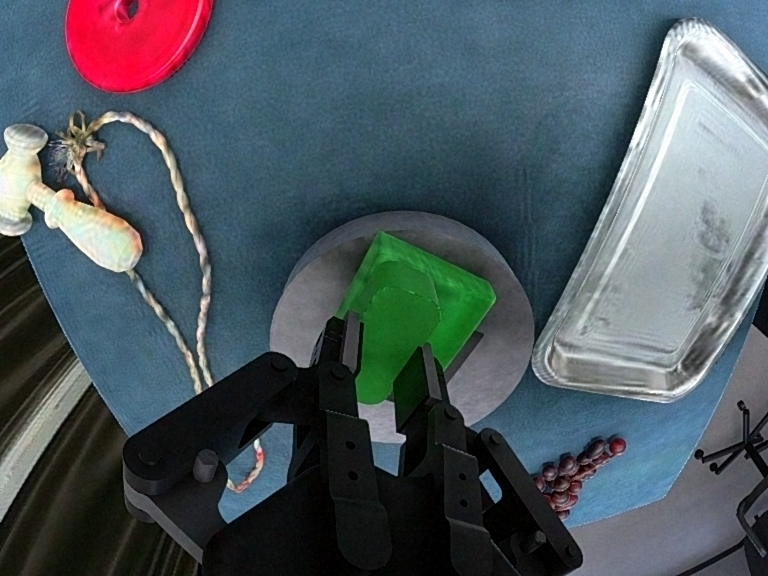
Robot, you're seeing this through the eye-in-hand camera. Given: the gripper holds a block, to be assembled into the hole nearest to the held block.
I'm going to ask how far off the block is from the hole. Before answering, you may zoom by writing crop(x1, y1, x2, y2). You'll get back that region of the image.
crop(200, 40, 590, 430)
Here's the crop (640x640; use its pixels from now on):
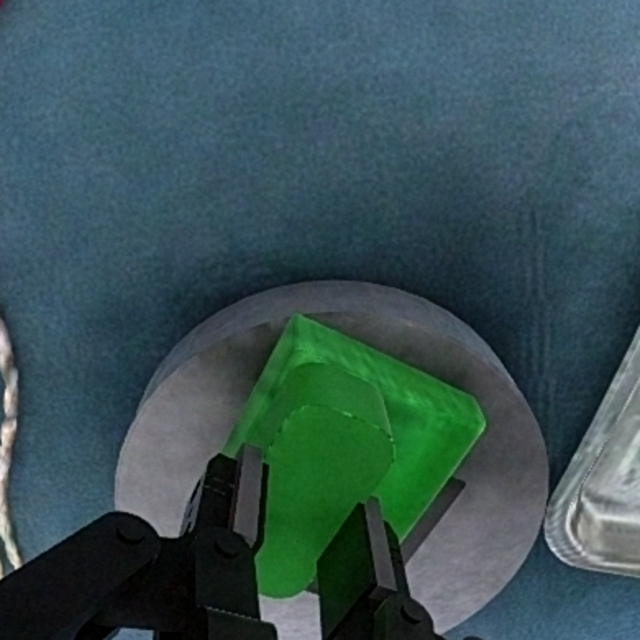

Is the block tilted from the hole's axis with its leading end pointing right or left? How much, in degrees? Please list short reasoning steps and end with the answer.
Leading end at (338,439)
30 mm back along its center line: (344,495)
If it were straight, that would be at (344,495)
The difference has a component of 0.4 px left
At about 3.59 px/mm, that's 0.4 / 3.59 = 0.1 mm
Its tail end leans asin(0.1 / 30) = 0° that way
Final answer: 0°

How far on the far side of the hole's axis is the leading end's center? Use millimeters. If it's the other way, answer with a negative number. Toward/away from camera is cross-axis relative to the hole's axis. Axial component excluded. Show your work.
Leading end at (338,439), hole at (335,523)
Gap along the axis ≈ 1.9 mm
Pushed straight in, it lands at (337,436)
Its miss has a component of 86.1 px to the near side
Scale that way ≈ 2.43 px/mm
Offset = 86.1 / 2.43 = 35.4 mm
Final answer: -35.4

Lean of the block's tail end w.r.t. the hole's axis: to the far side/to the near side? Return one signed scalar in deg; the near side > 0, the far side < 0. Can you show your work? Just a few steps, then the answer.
If it were straight, the block would be seen about 32° from end-on
It's seen about 32° from end-on
Its tail end leans 32 - 32 = 0°
Final answer: 0
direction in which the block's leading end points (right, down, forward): [-0.01, -0.48, 0.88]
